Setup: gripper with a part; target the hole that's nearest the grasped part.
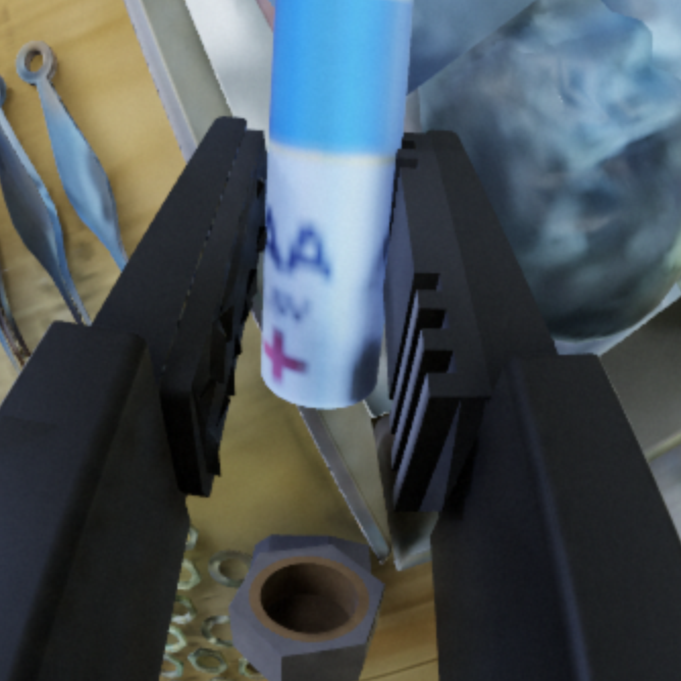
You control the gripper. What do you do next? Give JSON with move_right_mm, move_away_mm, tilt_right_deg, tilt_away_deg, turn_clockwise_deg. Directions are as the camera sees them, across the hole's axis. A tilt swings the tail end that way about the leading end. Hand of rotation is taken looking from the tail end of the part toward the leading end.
{"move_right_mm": 0.5, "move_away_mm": 1.8, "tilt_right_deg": -1, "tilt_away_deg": -1, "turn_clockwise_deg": 0}
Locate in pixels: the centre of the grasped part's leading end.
(318, 381)
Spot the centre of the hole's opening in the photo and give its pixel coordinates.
(309, 597)
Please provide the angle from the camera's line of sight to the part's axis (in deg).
55°
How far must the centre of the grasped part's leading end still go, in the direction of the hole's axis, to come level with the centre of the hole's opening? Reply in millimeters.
54 mm
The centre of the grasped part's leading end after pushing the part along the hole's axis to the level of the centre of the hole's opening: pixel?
(306, 604)
